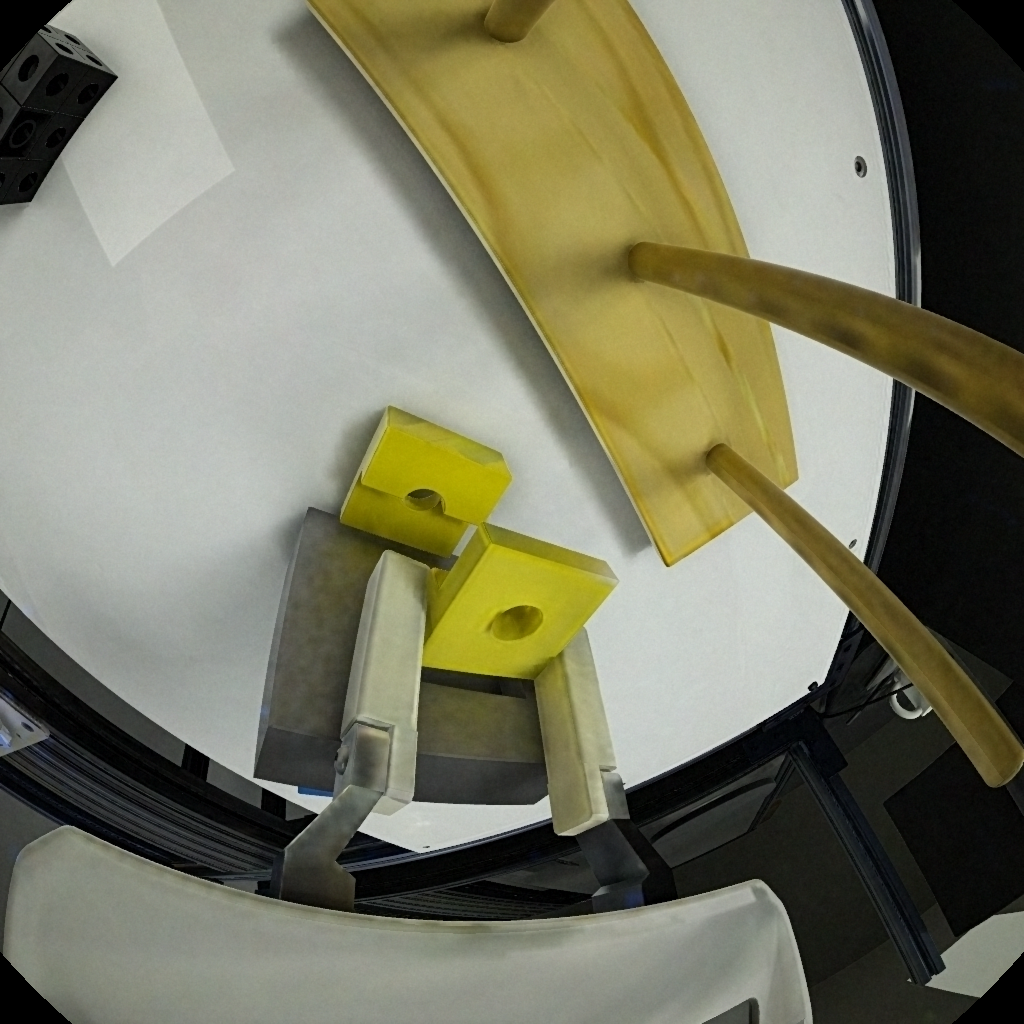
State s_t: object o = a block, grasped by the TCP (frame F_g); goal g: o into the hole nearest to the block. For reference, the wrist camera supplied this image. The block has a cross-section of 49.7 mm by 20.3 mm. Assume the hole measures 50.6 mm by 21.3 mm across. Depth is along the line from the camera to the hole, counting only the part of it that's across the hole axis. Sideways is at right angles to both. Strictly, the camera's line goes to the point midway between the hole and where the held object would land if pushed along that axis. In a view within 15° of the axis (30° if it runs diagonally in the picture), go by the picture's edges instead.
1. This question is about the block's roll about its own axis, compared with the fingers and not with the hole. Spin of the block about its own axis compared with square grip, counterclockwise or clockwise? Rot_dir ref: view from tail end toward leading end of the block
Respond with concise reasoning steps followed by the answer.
Across its leading end, its midline runs from (406, 640) to (526, 659)
Square in the fingers, that would run from (405, 630) to (529, 669)
So it's rolled about 11° counterclockwise
Answer: counterclockwise
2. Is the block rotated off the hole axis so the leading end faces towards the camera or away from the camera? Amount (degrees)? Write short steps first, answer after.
If it were straight, the block would be seen about 50° from end-on
It's seen about 52° from end-on
Its tail end leans 52 - 50 = 2° away from the camera, so its leading end points towards the camera
Answer: towards, 2°
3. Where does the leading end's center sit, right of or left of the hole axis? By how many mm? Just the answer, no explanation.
right, 0.3 mm
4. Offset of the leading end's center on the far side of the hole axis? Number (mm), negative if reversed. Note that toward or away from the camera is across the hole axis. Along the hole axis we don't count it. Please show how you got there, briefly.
Leading end at (470, 651), hole at (459, 664)
Gap along the axis ≈ 4.4 mm
Pushed straight in, it lands at (465, 659)
Its miss has a component of 8.0 px away from the camera
Scale that way ≈ 1.86 px/mm
Offset = 8.0 / 1.86 = 4.3 mm
Answer: 4.3
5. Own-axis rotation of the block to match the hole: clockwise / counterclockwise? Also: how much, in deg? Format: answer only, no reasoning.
clockwise, 5°
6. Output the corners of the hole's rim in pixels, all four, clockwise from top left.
(390, 626), (513, 654), (526, 699), (393, 675)
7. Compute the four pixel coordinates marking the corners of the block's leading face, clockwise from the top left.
(401, 618), (518, 639), (535, 680), (410, 665)
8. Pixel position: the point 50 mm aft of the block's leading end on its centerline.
(549, 545)
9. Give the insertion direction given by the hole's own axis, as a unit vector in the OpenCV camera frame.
[-0.51, 0.77, 0.39]
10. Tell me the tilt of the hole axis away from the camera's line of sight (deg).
48°
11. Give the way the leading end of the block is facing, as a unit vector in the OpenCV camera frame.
[-0.51, 0.78, 0.37]
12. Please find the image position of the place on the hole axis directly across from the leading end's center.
(465, 657)
